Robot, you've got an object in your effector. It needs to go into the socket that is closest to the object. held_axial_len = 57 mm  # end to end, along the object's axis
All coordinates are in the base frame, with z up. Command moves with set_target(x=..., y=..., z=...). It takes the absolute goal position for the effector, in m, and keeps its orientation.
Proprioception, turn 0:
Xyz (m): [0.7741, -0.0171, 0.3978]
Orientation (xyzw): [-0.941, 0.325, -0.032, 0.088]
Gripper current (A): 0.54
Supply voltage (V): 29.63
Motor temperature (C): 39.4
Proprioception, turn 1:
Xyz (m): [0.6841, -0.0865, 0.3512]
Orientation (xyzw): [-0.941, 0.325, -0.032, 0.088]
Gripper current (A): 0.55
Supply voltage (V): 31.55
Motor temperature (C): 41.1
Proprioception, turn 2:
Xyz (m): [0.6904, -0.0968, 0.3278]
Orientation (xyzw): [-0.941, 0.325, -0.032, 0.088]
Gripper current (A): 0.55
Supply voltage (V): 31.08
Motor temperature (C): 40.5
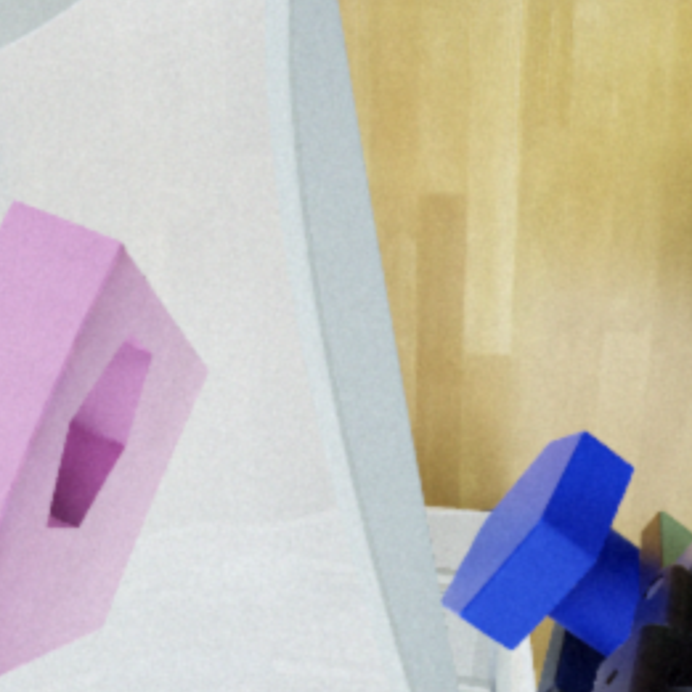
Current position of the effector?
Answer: [0.6904, -0.0968, 0.3278]
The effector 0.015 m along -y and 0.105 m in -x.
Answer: set_target(x=0.5854, y=-0.1118, z=0.3278)
